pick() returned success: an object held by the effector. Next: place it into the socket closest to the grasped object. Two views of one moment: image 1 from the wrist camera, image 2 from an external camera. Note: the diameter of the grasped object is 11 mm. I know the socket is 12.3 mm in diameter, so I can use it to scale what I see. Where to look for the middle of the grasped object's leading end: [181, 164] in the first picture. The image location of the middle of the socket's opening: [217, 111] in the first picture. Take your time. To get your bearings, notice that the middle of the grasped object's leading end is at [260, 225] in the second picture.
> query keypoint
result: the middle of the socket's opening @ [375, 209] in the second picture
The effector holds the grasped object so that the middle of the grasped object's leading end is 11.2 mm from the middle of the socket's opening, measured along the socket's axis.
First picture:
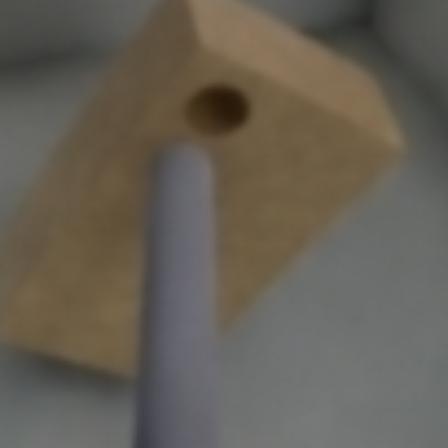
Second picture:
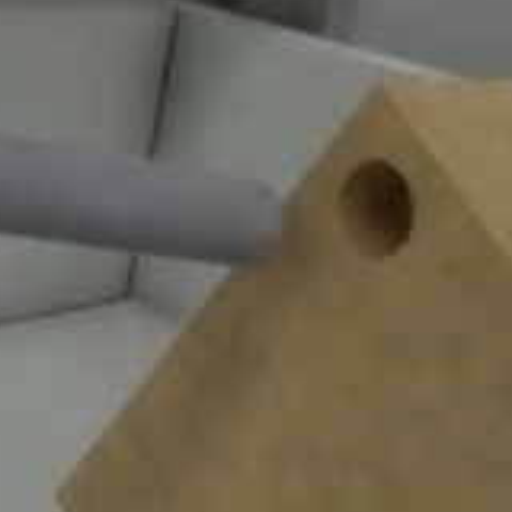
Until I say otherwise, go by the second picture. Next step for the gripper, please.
Tilt the object's rear end 10° down in the image and 4° closer to the camera, pivoting on its leading end. Shift the object 1 mm up in the image and 9 mm closer to the camera. Then guide it straight in.

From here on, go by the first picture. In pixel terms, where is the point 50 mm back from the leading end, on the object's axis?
[177, 335]

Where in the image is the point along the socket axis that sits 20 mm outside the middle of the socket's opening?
[233, 174]

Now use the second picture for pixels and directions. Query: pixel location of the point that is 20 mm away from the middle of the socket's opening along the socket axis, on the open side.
[261, 216]

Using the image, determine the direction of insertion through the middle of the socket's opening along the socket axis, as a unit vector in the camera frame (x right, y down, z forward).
[0.76, -0.01, 0.65]

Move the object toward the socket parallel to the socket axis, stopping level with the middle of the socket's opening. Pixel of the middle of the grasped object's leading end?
[323, 221]

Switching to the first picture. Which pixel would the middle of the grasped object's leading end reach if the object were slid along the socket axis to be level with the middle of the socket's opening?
[173, 129]

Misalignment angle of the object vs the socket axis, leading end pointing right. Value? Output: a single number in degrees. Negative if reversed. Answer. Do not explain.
6

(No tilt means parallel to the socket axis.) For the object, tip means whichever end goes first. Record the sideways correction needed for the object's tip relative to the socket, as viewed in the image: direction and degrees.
Left, 6°
